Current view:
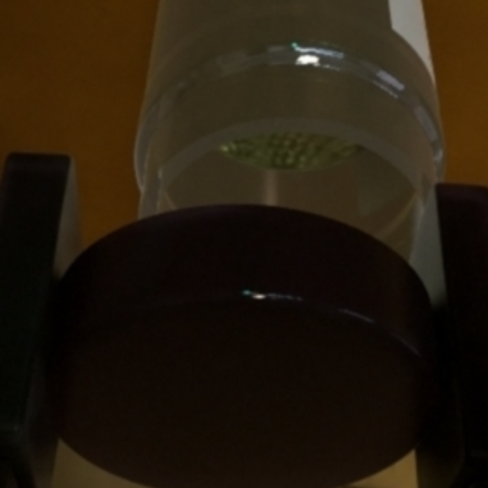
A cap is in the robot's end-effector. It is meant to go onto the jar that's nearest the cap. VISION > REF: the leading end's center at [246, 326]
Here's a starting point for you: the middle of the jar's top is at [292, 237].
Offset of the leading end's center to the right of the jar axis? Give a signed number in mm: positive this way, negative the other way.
-5.4

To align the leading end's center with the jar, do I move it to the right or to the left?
Right

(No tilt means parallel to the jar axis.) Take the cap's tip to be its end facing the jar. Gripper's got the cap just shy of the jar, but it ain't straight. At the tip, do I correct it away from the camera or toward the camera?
Away

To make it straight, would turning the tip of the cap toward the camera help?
No
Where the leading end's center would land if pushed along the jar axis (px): [249, 246]
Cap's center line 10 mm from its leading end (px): [243, 400]

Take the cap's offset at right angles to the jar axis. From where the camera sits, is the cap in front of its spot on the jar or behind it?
behind

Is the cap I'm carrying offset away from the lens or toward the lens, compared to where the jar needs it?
It's offset away from the lens.
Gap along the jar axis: 13.3 mm
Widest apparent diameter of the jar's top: 304 px
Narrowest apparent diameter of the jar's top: 212 px
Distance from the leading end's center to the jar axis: 5.7 mm
